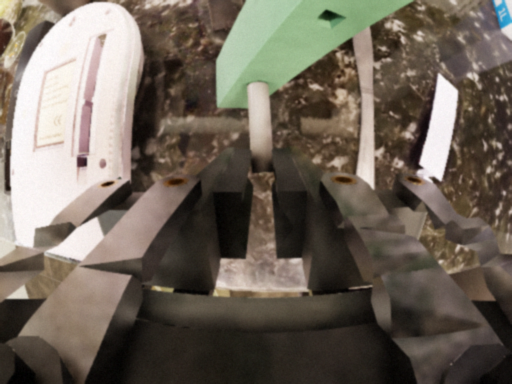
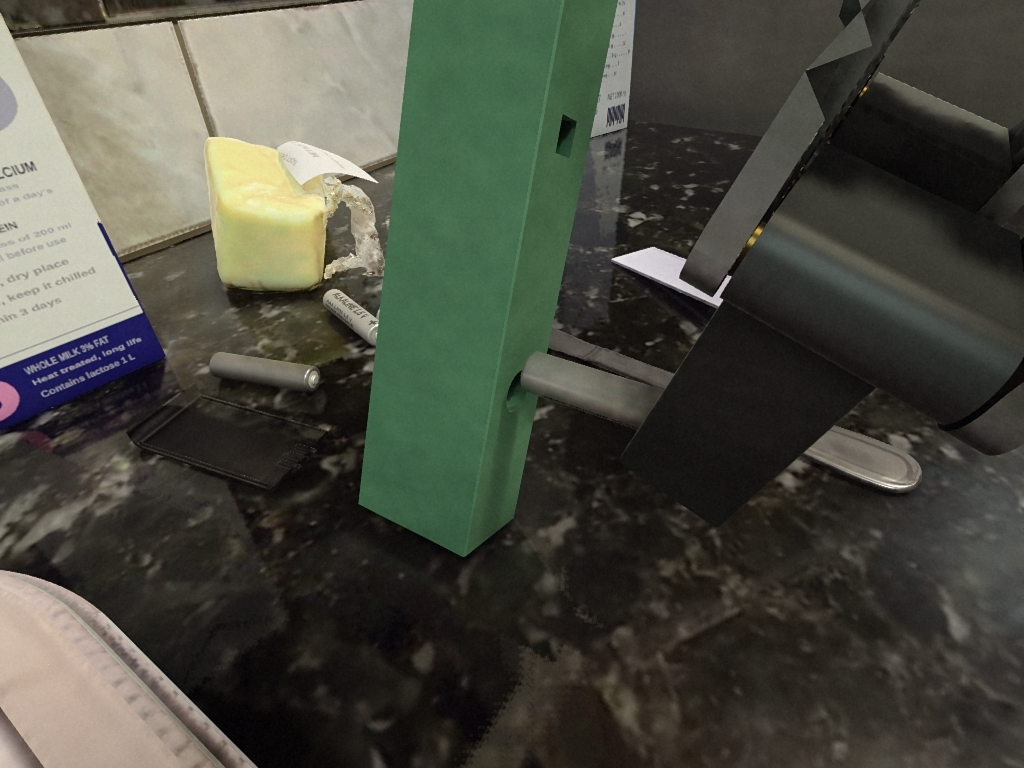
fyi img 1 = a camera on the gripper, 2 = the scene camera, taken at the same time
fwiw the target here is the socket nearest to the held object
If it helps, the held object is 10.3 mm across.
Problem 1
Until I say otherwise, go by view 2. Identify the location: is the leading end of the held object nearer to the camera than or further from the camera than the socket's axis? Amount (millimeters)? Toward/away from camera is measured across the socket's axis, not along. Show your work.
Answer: View 2: leading end at [529, 370], socket at [517, 391]
View 1: leading end at [257, 84], socket at [257, 84]
Let g be the gap along the axis, d the offset away from view 2's camera, and s the offset downward in view 2
s ≈ -5.8 mm
In view 2 it looks 1.0 mm out along the axis: 0.91 g + 0.41 d + 0.01 s = 1.0
In view 1 it looks 0.2 mm across the axis (right is positive): 0.76 d - 0.65 s = 0.2
Solving: g = 3.3 mm, d = -4.7 mm
Answer: Nearer, 4.7 mm
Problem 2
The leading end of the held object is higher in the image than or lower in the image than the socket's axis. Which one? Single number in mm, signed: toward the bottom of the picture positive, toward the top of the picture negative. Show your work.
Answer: Leading end at [529, 370], socket at [517, 391]
Gap along the axis ≈ 3.2 mm
Pushed straight in, it lands at [517, 366]
Its miss has a component of 23.0 px toward the top of the picture
Scale that way ≈ 3.99 px/mm
Offset = 23.0 / 3.99 = 5.8 mm
Answer: -5.8
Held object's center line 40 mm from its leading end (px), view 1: [262, 165]
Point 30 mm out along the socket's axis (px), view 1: [260, 139]
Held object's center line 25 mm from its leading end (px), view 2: [625, 401]
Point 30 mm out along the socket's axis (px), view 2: [629, 429]
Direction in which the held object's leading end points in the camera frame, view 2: [-0.86, -0.29, 0.42]
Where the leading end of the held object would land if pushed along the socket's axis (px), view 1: [257, 79]
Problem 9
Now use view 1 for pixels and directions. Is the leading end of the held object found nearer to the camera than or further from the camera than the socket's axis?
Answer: Nearer
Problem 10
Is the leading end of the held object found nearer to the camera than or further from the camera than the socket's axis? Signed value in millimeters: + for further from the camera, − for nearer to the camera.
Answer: -7.5
